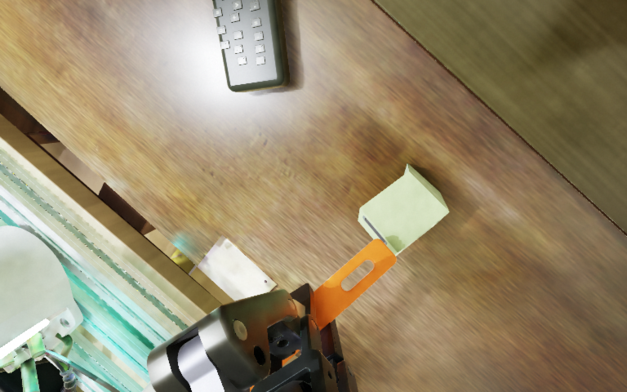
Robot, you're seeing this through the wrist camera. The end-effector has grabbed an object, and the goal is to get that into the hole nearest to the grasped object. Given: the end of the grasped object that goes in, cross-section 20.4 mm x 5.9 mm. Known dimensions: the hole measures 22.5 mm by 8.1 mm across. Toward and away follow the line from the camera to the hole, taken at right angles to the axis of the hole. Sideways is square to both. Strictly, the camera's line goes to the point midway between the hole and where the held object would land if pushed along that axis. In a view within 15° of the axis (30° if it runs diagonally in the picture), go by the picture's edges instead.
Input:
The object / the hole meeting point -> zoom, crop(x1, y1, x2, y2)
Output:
crop(310, 170, 480, 340)
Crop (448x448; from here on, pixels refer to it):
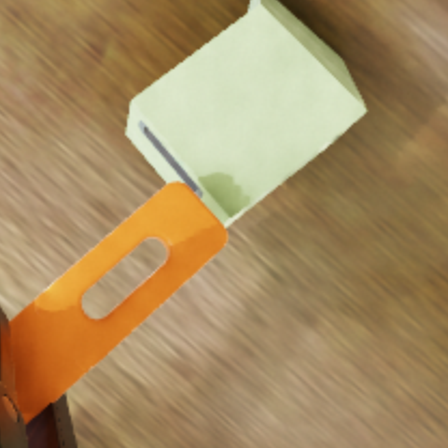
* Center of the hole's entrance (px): (169, 159)
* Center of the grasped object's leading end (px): (204, 206)
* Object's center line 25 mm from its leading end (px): (131, 272)
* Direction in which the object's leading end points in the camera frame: [0.77, -0.60, 0.23]
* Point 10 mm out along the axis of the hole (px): (142, 180)
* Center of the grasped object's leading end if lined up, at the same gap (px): (154, 171)
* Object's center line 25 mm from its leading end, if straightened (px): (126, 267)

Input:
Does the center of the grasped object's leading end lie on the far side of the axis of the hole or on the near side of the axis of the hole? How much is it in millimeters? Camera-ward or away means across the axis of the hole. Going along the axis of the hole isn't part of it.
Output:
Unclear from this view: probably between 25.0 mm to the near side and 14.0 mm to the near side. I'd look again from closer, or from another side.

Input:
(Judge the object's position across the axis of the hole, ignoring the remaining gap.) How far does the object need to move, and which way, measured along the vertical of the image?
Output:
15.0 mm toward the top

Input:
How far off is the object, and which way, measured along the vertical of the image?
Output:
15.0 mm toward the bottom

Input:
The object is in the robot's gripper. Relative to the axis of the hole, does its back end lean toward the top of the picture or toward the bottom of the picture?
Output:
Down

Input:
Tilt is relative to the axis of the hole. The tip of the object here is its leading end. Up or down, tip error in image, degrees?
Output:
Up 3°

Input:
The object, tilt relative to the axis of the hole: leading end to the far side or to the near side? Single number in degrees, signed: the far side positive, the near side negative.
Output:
5

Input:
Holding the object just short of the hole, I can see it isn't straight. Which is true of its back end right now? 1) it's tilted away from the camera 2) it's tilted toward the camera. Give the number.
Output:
2
